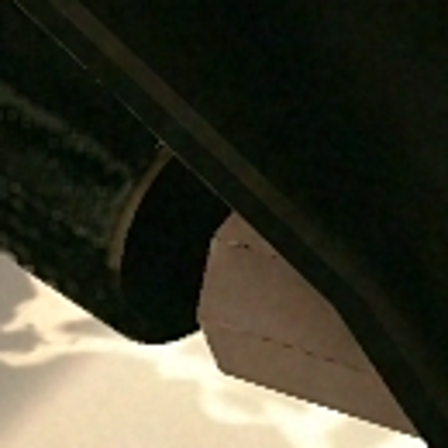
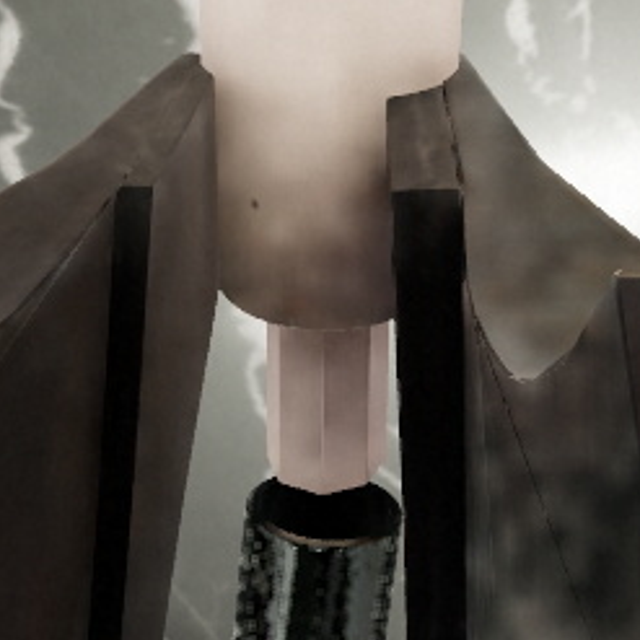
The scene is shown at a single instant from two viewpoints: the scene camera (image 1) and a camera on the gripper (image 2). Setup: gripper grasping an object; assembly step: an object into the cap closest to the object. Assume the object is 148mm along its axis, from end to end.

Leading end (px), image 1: (263, 277)
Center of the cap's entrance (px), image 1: (203, 223)
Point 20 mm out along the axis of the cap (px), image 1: (441, 367)
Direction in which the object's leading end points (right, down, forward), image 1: [-0.73, -0.25, 0.64]
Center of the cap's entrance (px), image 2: (325, 506)
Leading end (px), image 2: (326, 456)
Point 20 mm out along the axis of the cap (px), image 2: (345, 332)
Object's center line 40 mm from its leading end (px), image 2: (330, 124)
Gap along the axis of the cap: 5.0 mm
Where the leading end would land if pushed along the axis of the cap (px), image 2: (321, 499)
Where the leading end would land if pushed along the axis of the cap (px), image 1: (206, 242)
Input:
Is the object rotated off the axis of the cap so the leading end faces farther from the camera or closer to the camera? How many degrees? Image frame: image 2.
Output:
Farther, 11°
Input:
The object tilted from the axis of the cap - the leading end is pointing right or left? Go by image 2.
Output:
Right
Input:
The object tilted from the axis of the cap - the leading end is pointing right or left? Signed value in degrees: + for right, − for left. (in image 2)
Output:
5
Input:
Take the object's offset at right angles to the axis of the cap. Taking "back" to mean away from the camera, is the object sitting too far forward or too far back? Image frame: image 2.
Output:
too far back
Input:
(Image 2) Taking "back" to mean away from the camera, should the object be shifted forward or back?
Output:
forward
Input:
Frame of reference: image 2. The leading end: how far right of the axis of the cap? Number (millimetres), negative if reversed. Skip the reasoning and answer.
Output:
-0.4
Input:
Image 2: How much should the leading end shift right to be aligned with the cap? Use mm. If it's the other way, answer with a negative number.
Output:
0.4
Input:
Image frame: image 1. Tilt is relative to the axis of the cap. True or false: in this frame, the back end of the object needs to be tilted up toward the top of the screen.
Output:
False
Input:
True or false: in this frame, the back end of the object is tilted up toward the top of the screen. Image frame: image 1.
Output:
True
